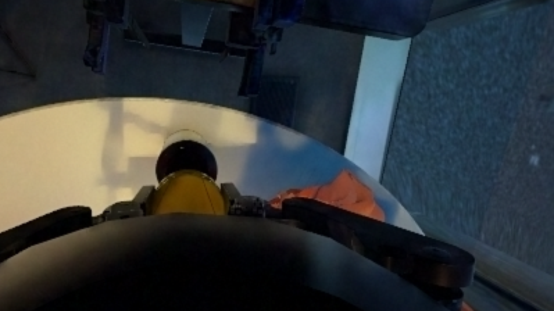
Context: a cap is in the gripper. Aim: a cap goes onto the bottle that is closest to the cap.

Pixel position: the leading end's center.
(187, 203)

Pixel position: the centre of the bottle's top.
(187, 181)

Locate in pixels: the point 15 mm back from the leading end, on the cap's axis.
(188, 211)

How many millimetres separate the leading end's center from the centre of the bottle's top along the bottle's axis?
Hard to tell at this size: probably 25 to 45 mm. A closer look would help.

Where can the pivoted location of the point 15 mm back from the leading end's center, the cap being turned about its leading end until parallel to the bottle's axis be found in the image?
(188, 213)

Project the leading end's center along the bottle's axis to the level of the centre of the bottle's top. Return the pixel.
(186, 184)

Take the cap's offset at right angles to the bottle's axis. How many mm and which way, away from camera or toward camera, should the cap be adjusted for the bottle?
3 mm toward the camera.
